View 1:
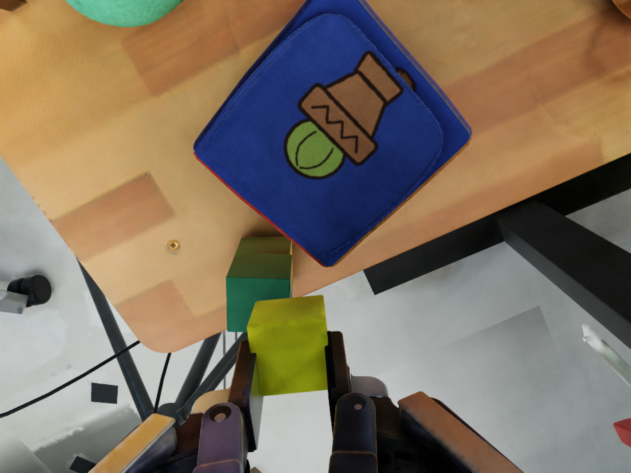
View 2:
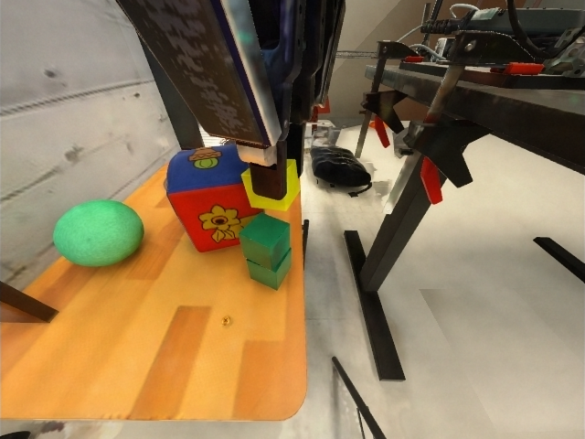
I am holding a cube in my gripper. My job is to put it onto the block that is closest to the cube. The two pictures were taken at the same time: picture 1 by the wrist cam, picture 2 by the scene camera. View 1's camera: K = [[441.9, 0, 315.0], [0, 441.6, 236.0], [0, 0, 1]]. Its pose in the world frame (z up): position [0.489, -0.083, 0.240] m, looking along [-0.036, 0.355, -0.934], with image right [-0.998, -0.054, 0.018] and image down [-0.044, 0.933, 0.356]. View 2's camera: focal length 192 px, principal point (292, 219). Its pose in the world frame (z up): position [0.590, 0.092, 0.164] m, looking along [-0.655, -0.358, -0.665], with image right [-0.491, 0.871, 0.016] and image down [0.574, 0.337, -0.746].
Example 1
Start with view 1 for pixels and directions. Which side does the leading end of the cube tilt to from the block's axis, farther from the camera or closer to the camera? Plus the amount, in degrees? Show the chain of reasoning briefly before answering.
If it were straight, the cube would be seen about 33° from end-on
It's seen about 24° from end-on
Its tail end leans 33 - 24 = 9° closer to the camera, so its leading end points farther from the camera
So: farther, 9°

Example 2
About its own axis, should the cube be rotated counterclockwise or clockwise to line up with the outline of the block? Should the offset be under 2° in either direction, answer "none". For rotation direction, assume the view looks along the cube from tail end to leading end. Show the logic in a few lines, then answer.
Across its leading end, its midline runs from (259, 332) to (327, 325)
Matched to the block, that would run from (259, 327) to (327, 330)
So it's rolled about 8° counterclockwise
So: clockwise

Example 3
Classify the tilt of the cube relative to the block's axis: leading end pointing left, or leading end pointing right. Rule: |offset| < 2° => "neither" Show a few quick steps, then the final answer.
Leading end at (293, 329)
20 mm back along its center line: (291, 350)
If it were straight, that would be at (291, 357)
The difference has a component of 1.1 px left
At about 2.58 px/mm, that's 1.1 / 2.58 = 0.4 mm
Its tail end leans asin(0.4 / 20) = 1° that way, so its leading end points right
So: neither
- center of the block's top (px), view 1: (257, 306)
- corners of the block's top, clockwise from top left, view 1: (225, 276), (290, 279), (288, 334), (226, 332)
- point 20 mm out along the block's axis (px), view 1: (253, 330)
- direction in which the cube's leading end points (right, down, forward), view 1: [-0.02, -0.21, 0.98]
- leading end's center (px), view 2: (276, 199)
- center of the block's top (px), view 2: (264, 228)
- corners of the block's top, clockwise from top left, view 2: (237, 232), (260, 211), (290, 223), (269, 248)
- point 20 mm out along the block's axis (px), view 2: (262, 207)
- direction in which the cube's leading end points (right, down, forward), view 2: [0.12, 0.79, 0.61]
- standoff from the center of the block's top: 17.2 mm
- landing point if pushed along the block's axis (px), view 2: (277, 215)
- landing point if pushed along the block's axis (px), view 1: (294, 308)

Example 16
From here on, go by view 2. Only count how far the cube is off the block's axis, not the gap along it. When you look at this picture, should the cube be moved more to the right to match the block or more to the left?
left

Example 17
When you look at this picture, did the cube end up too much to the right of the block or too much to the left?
right
